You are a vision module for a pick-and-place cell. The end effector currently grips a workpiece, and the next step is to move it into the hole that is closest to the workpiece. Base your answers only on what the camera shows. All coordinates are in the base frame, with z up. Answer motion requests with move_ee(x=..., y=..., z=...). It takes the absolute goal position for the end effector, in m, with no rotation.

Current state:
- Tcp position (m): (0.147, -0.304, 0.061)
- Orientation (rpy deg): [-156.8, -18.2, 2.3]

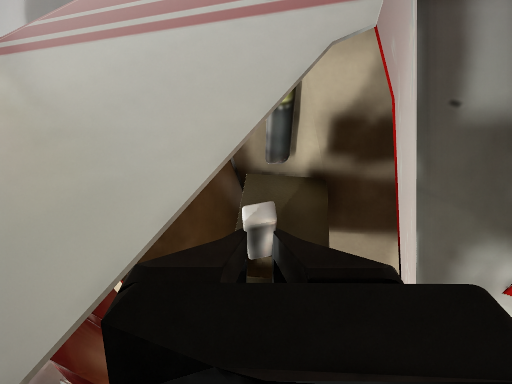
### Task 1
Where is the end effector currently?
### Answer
(0.147, -0.304, 0.061)
